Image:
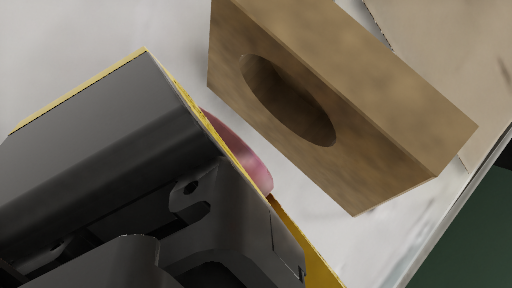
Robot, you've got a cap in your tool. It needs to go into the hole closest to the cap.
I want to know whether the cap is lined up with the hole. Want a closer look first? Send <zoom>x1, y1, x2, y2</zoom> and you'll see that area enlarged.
<zoom>140, 0, 390, 250</zoom>
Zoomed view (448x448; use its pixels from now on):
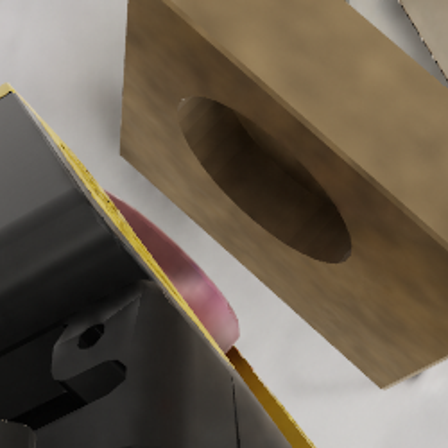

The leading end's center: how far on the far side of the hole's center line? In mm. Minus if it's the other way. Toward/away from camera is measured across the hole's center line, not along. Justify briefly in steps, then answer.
Leading end at (159, 259), hole at (262, 182)
Gap along the axis ≈ 21.0 mm
Pushed straight in, it lands at (254, 160)
Its miss has a component of 11.3 px towards the camera
Scale that way ≈ 2.17 px/mm
Offset = 11.3 / 2.17 = 5.2 mm
Answer: -5.2
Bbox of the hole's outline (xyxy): [177, 96, 350, 263]
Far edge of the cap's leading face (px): (146, 274)
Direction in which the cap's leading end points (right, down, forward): [0.66, -0.71, 0.23]
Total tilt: 1°
